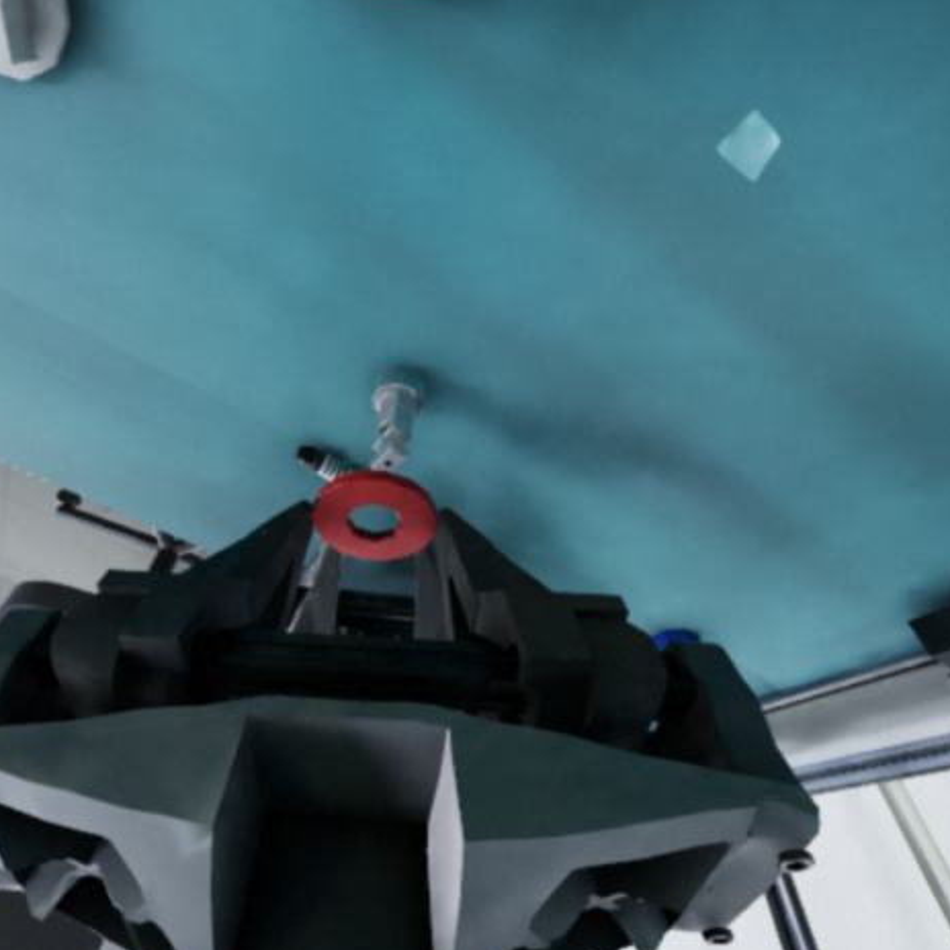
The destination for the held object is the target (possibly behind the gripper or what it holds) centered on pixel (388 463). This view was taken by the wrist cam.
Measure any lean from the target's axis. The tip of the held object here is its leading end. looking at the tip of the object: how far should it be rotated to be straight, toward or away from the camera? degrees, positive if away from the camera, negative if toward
+3.2°
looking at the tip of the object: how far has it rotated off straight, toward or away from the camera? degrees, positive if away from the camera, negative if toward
-3.2°
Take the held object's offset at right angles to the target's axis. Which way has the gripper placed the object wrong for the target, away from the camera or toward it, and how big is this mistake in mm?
Away from the camera, 2.2 mm.
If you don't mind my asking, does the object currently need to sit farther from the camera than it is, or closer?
closer
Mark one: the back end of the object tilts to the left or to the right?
right
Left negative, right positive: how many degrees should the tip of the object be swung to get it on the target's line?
3.2°
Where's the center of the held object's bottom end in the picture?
(374, 513)
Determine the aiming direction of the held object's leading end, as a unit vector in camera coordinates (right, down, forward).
[0.07, -0.76, 0.64]
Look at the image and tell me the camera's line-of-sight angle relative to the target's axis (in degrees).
40.4 degrees
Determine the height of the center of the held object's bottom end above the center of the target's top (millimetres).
25.1 mm
